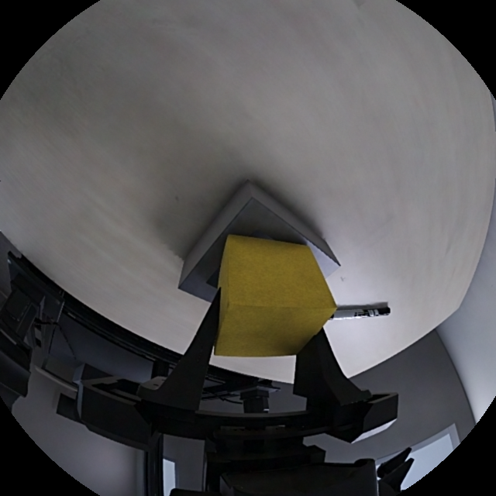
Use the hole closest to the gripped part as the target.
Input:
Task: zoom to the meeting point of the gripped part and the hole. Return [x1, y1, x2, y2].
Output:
[150, 170, 370, 390]
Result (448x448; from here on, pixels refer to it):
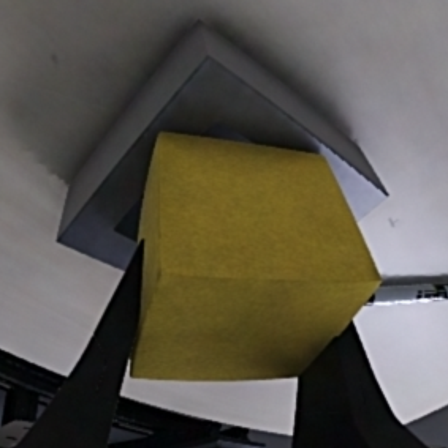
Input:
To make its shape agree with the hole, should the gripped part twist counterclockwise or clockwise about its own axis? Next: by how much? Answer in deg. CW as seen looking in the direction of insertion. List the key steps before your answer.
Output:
Across its leading end, its midline runs from [143, 196] to [297, 213]
Matched to the hole, that would run from [157, 168] to [279, 235]
So it's rolled about 26° counterclockwise
=> clockwise, 26 deg
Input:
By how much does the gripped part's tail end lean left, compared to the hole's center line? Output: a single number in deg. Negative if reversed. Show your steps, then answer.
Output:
Leading end at [224, 205]
50 mm back along its center line: [241, 318]
If it were straight, that would be at [244, 318]
The difference has a component of 2.3 px left
At about 3.32 px/mm, that's 2.3 / 3.32 = 0.7 mm
Its tail end leans asin(0.7 / 50) = 1° that way, so its leading end points right
=> 1
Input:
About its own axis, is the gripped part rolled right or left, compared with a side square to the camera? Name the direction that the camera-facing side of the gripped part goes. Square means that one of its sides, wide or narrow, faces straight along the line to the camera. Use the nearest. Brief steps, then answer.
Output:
Across its leading end, its midline runs from [143, 196] to [297, 213]
Square to the camera, that would run from [145, 217] to [303, 192]
So it's rolled about 21° right
=> right
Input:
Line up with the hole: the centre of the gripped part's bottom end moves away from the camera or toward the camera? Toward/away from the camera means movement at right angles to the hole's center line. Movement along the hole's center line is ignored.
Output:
away
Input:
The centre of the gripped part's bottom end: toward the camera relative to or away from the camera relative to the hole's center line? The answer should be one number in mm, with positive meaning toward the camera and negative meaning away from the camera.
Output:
6.8
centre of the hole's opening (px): [225, 216]
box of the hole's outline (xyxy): [110, 116, 338, 283]
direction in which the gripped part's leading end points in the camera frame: [-0.06, -0.60, 0.80]
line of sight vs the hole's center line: 46 deg
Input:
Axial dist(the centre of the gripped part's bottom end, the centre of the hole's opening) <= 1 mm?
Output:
yes
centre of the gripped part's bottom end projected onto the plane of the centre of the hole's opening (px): [224, 204]
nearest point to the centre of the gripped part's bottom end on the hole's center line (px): [226, 218]
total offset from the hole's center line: 6.8 mm
